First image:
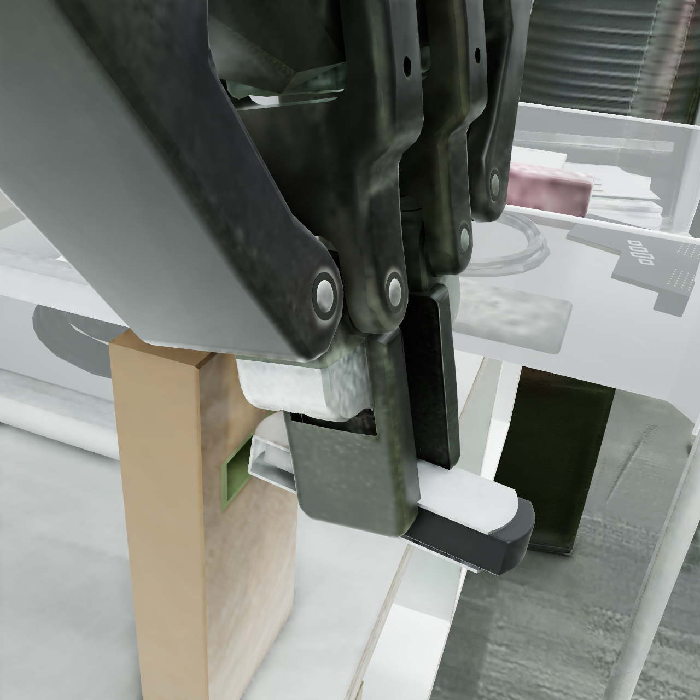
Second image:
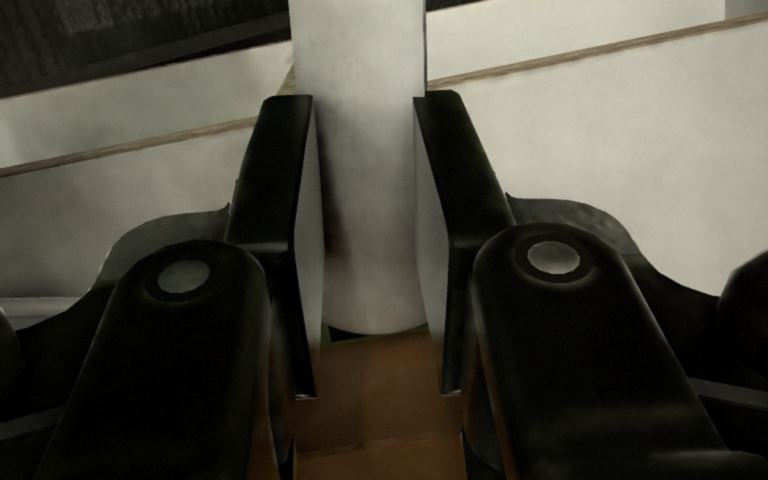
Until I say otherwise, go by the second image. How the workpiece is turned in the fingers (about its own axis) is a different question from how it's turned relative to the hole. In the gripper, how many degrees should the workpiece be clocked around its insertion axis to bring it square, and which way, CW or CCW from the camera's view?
9° CCW

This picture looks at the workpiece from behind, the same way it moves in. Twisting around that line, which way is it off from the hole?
Clockwise.

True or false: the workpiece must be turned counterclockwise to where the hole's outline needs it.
True

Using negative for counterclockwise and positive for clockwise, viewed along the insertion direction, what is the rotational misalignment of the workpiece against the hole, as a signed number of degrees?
+10°

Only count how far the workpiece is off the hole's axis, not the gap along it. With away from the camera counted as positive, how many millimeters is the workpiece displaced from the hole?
-7.2 mm

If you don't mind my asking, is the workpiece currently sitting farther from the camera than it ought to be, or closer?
closer

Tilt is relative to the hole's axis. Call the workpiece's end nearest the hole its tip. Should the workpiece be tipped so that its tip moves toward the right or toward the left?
Its tip should move toward the right.

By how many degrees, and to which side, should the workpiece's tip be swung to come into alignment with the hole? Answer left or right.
7 degrees, right

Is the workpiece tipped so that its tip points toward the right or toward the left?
Its tip points toward the left.
